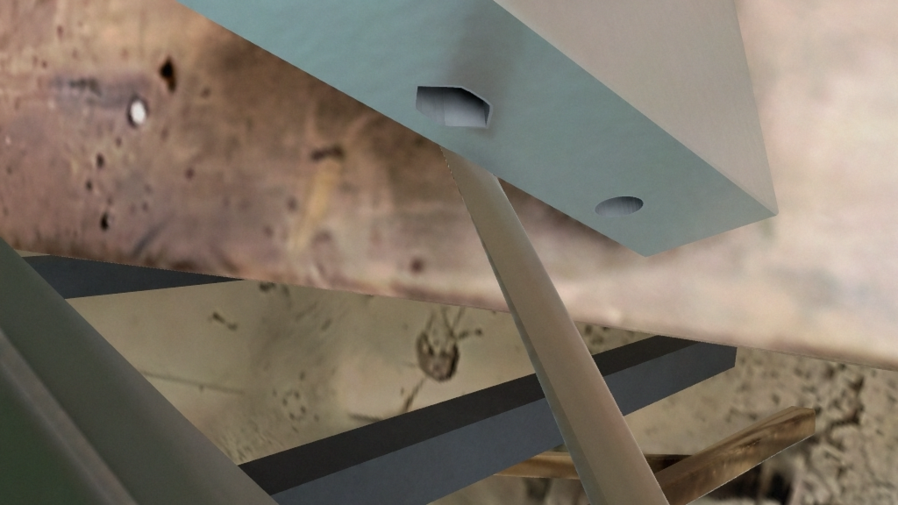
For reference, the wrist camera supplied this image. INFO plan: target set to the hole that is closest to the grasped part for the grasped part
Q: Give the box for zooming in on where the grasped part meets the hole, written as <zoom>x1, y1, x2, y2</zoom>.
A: <zoom>300, 0, 740, 440</zoom>
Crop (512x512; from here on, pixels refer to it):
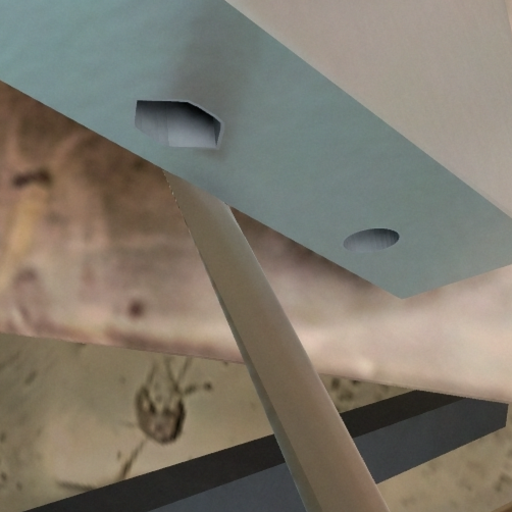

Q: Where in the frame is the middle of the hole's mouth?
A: (178, 124)

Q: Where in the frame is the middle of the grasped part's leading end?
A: (196, 188)

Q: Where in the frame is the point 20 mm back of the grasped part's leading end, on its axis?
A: (251, 304)

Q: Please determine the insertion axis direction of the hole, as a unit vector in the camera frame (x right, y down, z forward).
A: [-0.07, -0.92, 0.38]

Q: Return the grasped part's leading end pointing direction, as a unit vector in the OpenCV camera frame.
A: [-0.31, -0.74, 0.60]

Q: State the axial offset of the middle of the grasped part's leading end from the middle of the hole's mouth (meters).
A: 0.0038

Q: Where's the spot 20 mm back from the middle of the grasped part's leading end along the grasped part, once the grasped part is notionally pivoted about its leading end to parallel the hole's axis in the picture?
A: (209, 334)

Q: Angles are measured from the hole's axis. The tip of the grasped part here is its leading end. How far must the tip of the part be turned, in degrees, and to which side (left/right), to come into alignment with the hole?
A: 15 degrees, right

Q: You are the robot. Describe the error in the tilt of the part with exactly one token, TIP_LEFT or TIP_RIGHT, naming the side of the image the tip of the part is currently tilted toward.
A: TIP_LEFT

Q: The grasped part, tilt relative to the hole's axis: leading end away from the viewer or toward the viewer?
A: Away

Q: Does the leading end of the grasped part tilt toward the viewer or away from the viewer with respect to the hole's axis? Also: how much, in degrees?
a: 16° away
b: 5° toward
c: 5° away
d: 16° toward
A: a

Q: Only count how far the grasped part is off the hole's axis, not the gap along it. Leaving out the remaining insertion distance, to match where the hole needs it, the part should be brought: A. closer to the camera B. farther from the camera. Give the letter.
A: A

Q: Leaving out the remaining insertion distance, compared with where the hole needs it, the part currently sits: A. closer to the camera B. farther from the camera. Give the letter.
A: B

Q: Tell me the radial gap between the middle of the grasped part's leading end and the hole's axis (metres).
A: 0.0100
